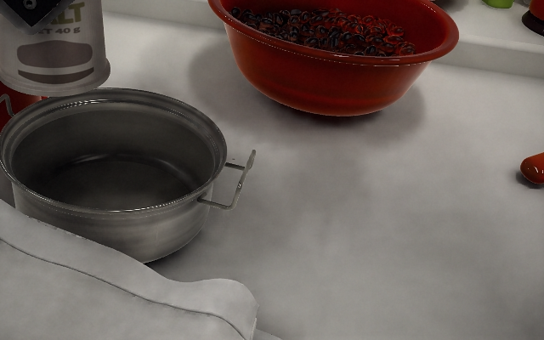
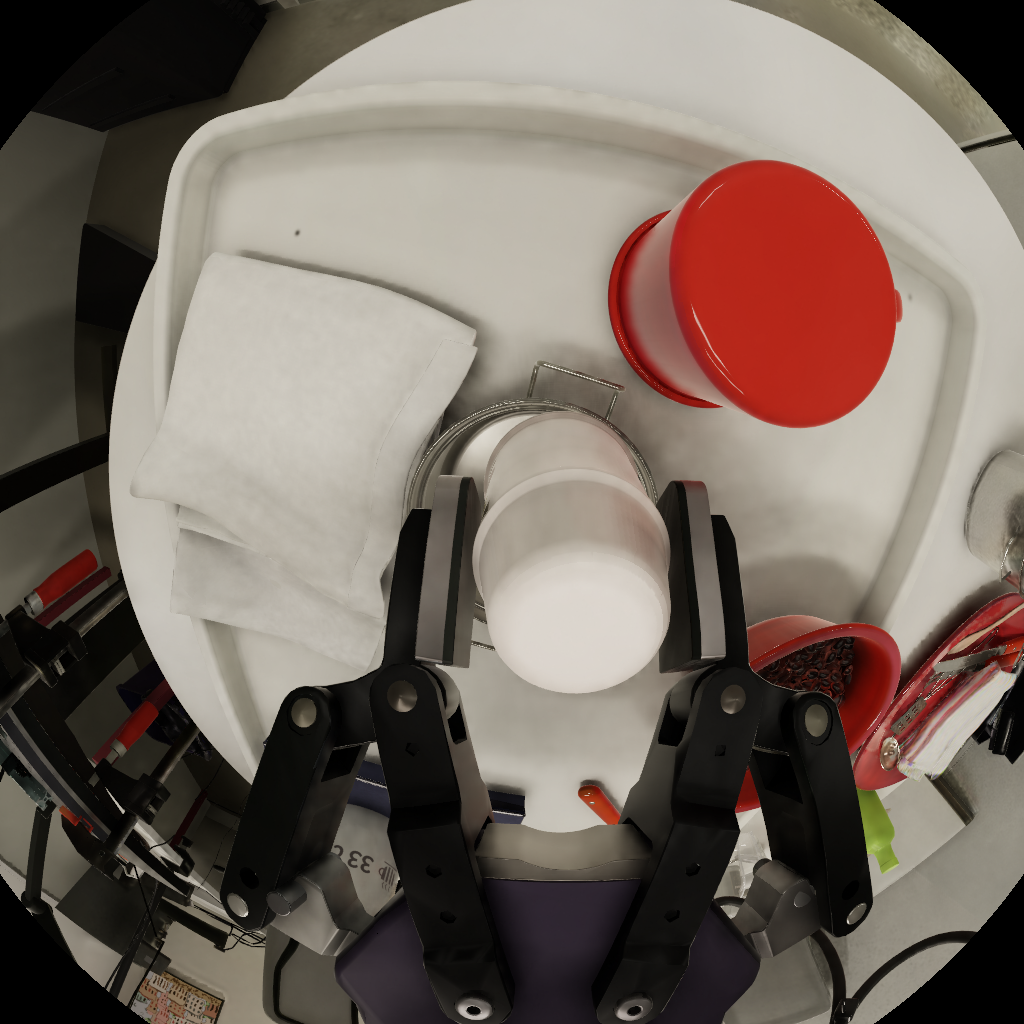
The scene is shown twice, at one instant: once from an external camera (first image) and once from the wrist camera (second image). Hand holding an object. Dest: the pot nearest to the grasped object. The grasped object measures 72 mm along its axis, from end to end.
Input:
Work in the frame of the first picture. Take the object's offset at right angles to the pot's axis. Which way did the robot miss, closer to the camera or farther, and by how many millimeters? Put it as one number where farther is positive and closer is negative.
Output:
+12.5 mm
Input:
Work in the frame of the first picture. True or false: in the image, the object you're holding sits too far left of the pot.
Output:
True
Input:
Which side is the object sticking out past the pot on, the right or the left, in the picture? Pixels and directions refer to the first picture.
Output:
left
